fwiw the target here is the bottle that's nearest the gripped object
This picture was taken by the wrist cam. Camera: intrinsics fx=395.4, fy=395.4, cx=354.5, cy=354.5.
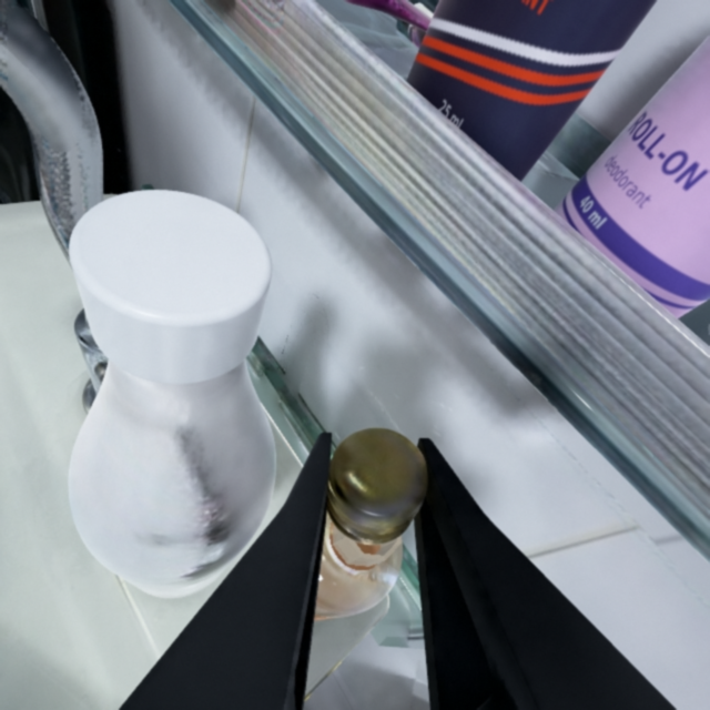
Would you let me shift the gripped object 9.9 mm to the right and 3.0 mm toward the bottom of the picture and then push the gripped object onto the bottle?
Not yet. Tilt the gripped object's tail end 15° to the right and 6° toward the bottom of the picture, pivoting on its leading end. Then make that move, and slide it straight on.
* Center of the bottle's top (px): (373, 526)
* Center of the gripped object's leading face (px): (370, 496)
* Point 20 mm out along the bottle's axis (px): (400, 511)
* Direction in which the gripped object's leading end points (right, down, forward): [-0.09, 0.66, 0.74]

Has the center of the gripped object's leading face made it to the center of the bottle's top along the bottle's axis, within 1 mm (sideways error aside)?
No
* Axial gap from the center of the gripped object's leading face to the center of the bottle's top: 21.8 mm
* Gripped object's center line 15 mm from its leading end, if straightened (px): (392, 480)
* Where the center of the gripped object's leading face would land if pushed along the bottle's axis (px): (345, 514)
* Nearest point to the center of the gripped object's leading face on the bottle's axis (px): (402, 510)
